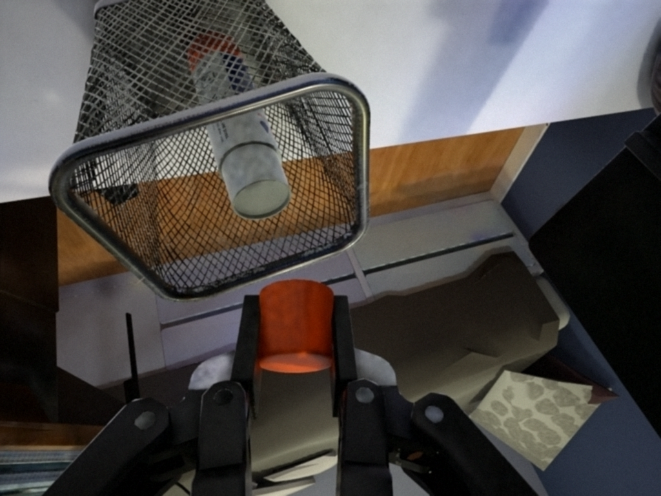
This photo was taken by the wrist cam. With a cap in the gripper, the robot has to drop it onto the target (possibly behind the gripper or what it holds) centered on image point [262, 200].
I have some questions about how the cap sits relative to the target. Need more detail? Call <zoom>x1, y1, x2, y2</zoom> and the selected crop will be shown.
<zoom>140, 130, 450, 440</zoom>
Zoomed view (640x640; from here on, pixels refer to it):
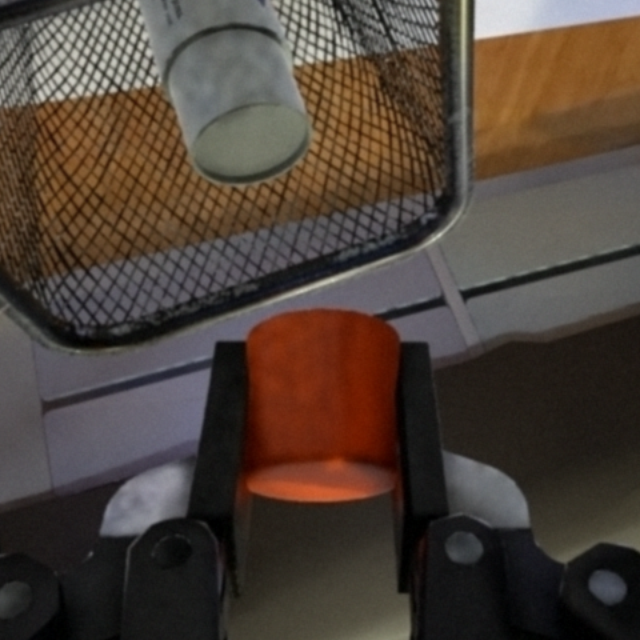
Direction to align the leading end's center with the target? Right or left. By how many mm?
Left, 1 mm
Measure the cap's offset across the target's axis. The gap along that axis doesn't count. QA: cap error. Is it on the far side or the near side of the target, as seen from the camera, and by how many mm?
Far side, 11 mm
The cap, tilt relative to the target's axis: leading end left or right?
Right
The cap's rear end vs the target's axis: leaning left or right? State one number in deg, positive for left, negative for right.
+17.4
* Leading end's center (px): (323, 341)
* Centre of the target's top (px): (252, 146)
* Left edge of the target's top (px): (191, 165)
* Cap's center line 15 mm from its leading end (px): (323, 422)
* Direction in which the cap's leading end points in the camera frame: [-0.03, -0.86, 0.51]
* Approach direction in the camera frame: [-0.33, -0.81, 0.49]
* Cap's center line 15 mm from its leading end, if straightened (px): (349, 417)
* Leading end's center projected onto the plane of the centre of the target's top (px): (268, 176)
